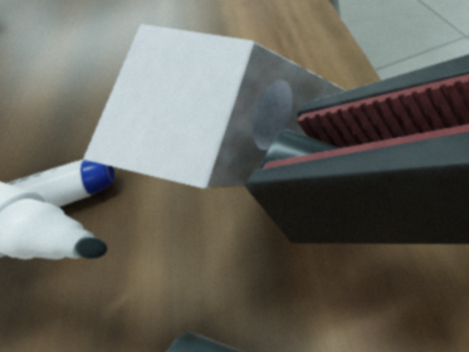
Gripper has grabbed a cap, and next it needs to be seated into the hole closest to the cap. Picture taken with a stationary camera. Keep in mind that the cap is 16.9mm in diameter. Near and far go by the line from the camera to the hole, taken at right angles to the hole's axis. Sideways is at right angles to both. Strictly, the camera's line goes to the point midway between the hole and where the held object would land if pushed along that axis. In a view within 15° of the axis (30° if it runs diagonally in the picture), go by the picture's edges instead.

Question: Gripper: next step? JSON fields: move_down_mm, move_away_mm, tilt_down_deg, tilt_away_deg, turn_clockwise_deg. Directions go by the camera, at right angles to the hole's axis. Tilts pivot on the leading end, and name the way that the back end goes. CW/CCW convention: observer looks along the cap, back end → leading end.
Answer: {"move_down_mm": -11.9, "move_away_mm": 3.4, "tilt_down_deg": -6, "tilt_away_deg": -7, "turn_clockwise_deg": 0}
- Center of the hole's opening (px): [274, 114]
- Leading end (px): [275, 158]
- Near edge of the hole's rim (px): [255, 108]
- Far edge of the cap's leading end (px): [285, 158]
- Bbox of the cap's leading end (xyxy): [258, 128, 290, 188]
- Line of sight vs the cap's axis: 70 deg
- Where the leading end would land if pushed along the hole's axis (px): [255, 153]
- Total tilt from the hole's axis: 9 deg
